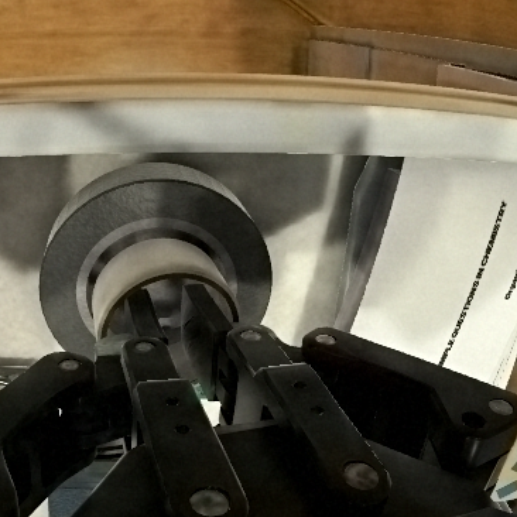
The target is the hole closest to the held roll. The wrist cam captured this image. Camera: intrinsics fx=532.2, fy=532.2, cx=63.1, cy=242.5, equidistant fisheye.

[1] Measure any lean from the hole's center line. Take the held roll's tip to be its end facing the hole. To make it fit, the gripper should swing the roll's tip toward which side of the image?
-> Right
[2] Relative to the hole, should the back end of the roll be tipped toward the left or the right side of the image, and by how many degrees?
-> Toward the left side, 6 degrees
